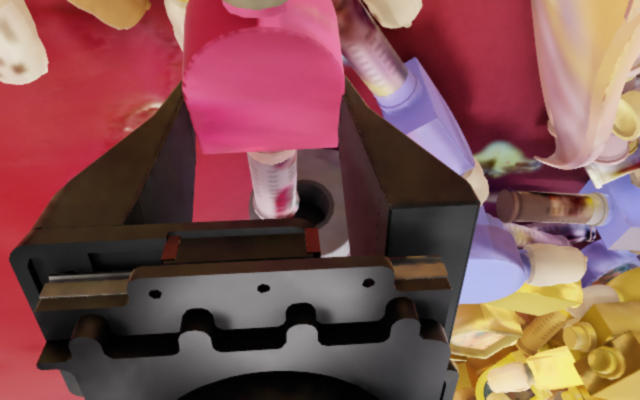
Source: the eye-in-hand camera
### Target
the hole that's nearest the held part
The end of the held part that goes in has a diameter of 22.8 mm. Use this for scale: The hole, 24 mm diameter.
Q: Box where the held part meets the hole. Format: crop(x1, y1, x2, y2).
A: crop(200, 60, 400, 260)
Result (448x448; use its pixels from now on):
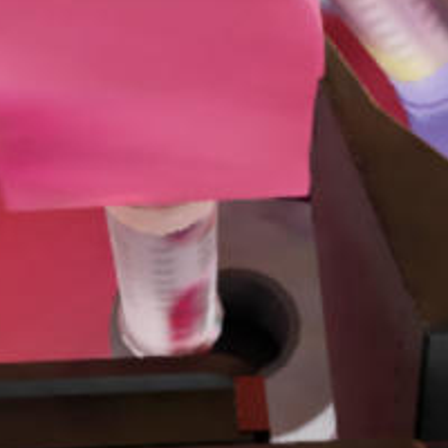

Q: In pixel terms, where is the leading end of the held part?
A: [171, 320]

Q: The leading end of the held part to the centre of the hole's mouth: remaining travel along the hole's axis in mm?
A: 1.2 mm

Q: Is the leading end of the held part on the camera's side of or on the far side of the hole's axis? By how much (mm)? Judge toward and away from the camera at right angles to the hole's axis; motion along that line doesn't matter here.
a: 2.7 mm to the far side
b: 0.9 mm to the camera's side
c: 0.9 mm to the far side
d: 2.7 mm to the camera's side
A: c

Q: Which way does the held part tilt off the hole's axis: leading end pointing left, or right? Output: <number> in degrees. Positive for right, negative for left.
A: 0

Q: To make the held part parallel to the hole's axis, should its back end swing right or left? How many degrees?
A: 0°

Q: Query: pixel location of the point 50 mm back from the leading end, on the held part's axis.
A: [160, 207]

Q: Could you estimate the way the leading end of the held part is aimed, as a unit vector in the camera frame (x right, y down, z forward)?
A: [-0.04, 0.43, 0.90]

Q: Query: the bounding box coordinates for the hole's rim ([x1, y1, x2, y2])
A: [183, 278, 289, 374]

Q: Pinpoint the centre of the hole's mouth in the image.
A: [236, 325]

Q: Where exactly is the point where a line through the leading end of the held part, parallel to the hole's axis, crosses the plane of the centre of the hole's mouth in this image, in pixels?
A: [171, 322]

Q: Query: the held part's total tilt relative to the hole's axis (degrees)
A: 1°
